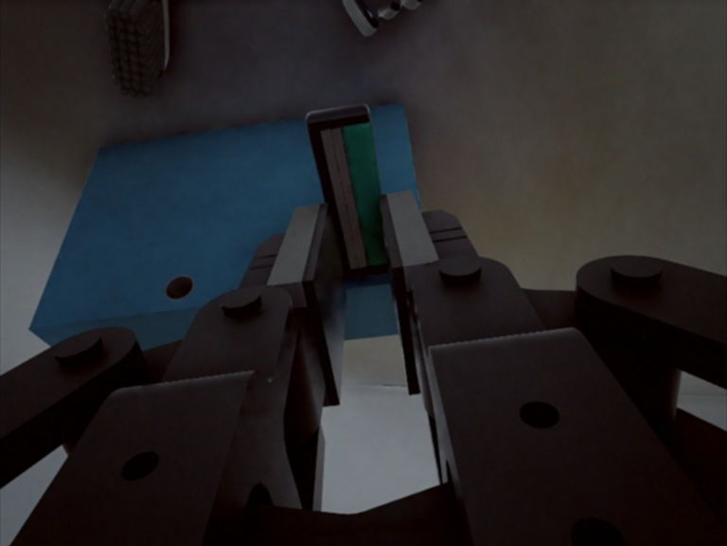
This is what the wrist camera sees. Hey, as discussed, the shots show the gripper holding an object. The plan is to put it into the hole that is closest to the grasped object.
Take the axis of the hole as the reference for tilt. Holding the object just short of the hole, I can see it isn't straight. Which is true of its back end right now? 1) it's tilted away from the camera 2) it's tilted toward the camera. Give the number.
1
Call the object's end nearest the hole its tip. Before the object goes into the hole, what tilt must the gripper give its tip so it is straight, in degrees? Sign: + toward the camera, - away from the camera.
-7.6°
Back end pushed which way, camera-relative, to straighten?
Toward the camera.
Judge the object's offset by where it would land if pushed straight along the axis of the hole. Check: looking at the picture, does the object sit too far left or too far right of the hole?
Too far left
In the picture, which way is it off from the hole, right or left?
left
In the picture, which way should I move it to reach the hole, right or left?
right
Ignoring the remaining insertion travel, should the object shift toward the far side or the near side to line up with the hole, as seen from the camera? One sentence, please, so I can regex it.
It should shift toward the far side.
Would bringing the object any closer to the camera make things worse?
Yes
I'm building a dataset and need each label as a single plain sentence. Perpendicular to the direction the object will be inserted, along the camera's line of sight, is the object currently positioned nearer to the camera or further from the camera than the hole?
It is positioned nearer to the camera.
